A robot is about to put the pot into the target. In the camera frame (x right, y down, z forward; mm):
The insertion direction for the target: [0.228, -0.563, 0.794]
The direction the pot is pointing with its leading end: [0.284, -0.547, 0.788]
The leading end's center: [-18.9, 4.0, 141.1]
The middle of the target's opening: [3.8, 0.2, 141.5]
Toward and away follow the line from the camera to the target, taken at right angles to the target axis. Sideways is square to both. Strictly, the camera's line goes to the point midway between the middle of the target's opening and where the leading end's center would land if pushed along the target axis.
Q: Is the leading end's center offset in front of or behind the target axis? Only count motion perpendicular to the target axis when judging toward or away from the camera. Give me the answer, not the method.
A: behind
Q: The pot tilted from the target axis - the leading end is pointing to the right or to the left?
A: right
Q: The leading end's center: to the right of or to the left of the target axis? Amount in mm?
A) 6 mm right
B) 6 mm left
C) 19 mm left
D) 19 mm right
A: C
